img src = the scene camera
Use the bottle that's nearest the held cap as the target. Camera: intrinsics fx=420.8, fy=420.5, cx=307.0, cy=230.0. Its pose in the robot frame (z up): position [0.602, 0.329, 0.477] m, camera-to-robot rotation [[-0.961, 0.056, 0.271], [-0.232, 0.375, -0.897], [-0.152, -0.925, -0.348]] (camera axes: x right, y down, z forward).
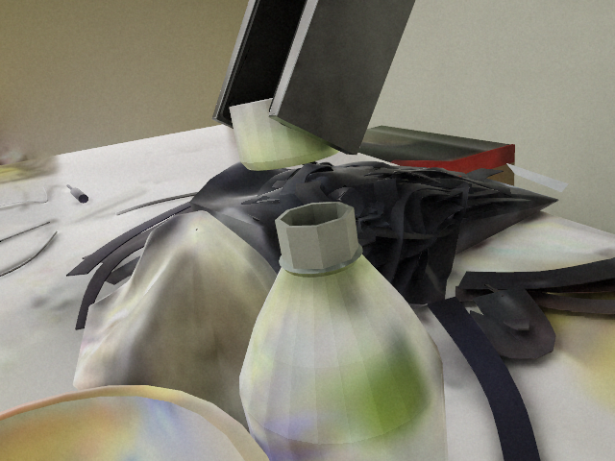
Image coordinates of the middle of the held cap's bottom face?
(293, 158)

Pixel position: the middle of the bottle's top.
(314, 213)

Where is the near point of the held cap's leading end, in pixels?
(294, 166)

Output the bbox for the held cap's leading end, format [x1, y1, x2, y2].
[243, 146, 343, 171]

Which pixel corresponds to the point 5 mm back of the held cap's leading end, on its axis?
(290, 140)

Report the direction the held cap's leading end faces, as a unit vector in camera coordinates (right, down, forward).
[0.18, 0.93, 0.32]

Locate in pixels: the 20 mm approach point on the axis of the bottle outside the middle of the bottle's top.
(303, 146)

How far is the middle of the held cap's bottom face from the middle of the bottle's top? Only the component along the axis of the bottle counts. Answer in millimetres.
17.8 mm

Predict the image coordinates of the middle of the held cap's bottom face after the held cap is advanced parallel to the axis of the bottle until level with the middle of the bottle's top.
(303, 218)

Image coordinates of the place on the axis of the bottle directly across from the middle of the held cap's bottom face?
(304, 154)

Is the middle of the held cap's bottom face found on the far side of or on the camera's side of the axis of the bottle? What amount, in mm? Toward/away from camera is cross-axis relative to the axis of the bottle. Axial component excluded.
3.0 mm to the camera's side

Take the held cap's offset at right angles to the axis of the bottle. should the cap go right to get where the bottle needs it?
yes

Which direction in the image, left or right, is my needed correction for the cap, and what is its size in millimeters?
Right, 3.3 mm

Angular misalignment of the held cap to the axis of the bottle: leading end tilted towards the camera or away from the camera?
Towards

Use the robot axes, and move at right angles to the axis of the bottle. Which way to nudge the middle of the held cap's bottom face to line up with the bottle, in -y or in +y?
-y

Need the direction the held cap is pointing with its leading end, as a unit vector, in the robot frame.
[-0.04, 0.02, -1.00]

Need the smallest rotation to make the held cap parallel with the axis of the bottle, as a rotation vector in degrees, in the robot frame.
[-1, -2, 0]

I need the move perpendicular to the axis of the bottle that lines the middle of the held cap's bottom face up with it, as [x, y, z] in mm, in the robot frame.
[-2.3, -3.8, 0.0]

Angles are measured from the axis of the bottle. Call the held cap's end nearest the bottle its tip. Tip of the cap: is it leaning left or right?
Right.

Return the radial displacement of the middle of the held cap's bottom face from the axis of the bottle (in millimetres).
4.5
